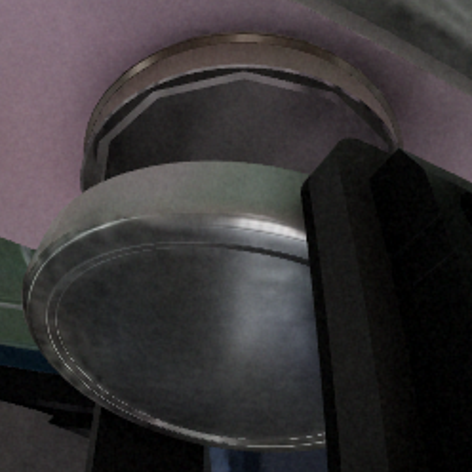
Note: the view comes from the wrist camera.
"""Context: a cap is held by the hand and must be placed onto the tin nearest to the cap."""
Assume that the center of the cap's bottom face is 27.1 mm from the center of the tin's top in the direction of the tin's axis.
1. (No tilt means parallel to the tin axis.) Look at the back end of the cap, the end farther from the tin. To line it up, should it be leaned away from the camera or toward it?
Away
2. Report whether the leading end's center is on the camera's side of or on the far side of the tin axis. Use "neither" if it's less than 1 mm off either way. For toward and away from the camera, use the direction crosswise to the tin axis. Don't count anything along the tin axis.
neither
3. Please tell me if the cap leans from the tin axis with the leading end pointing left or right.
Right
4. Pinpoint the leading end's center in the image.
[237, 323]
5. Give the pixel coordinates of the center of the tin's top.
[242, 205]
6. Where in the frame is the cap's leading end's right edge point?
[441, 338]
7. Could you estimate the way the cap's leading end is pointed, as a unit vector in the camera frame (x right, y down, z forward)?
[0.21, -0.55, 0.81]
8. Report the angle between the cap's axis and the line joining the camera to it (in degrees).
55
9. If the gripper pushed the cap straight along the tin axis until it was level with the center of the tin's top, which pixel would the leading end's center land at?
[241, 203]
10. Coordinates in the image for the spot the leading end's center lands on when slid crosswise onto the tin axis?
[239, 325]
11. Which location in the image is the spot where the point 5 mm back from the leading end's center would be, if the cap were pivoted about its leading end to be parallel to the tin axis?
[236, 350]
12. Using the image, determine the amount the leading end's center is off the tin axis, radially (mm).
1
